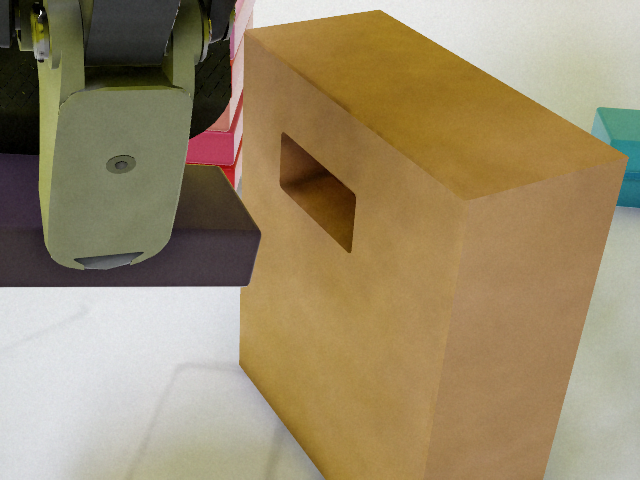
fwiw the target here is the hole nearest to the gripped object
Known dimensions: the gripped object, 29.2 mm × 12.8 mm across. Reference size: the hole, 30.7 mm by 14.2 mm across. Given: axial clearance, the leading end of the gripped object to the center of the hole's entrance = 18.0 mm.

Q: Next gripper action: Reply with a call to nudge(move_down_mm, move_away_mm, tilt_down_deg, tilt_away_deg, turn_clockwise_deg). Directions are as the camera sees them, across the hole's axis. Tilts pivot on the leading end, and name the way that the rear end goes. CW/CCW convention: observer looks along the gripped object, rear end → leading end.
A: nudge(-2.8, -2.8, 15, -1, 0)
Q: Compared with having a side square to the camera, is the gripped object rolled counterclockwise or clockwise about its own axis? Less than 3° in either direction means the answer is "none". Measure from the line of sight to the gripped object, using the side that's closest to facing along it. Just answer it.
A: Clockwise
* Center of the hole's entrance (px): (315, 190)
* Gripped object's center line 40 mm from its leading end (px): (33, 218)
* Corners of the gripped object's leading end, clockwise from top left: (221, 163), (265, 232), (251, 289), (210, 216)
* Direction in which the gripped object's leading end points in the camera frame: [0.90, 0.02, 0.43]
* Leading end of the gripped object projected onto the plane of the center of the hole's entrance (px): (312, 204)
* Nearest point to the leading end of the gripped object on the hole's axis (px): (237, 209)
